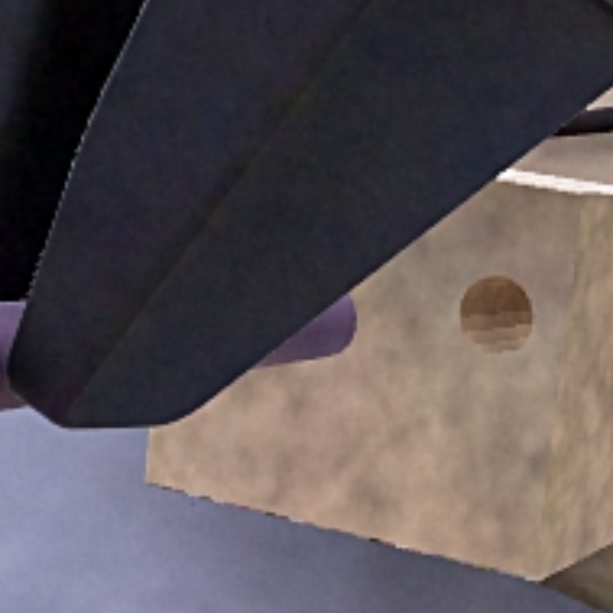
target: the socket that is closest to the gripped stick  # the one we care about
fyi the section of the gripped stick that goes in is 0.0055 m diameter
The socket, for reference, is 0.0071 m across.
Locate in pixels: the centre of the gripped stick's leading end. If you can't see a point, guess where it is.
[330, 316]
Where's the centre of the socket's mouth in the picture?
[495, 316]
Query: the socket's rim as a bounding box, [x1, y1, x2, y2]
[459, 275, 532, 356]
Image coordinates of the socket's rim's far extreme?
[459, 320]
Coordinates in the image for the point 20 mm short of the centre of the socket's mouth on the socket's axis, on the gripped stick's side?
[368, 331]
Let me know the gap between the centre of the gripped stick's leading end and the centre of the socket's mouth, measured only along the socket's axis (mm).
26.2
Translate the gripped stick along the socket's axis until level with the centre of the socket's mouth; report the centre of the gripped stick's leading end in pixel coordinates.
[505, 300]
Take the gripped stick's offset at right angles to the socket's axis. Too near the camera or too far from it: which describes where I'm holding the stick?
Too near the camera.
